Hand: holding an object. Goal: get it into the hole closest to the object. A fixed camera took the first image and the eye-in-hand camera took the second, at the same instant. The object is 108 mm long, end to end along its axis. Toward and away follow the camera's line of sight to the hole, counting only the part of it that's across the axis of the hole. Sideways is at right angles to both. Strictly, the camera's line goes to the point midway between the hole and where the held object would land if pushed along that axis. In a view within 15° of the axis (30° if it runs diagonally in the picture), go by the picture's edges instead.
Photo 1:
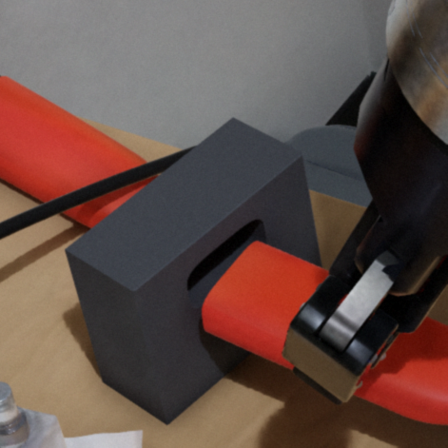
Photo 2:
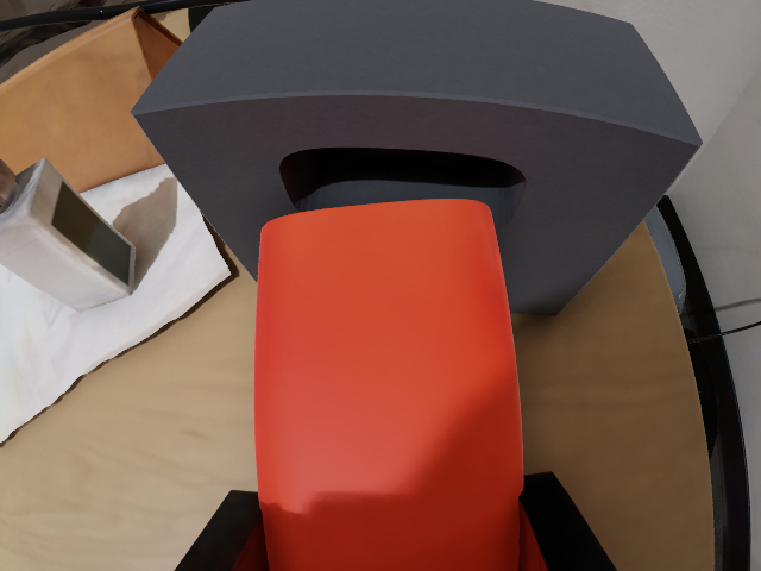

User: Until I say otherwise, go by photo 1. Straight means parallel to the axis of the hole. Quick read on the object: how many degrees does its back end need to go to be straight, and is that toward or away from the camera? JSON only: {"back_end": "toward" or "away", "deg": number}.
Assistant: {"back_end": "toward", "deg": 9}
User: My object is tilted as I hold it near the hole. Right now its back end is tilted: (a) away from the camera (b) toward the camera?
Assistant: a
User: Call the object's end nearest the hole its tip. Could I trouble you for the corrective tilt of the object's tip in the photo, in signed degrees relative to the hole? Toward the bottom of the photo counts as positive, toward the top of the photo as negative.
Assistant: -6°
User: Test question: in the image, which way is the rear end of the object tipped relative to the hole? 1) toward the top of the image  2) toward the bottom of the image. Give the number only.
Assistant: 1
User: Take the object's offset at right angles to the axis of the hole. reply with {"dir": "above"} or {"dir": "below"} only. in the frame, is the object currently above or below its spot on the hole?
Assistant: {"dir": "below"}
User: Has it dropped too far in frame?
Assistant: Yes
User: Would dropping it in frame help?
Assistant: No
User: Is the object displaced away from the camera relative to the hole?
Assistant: Yes
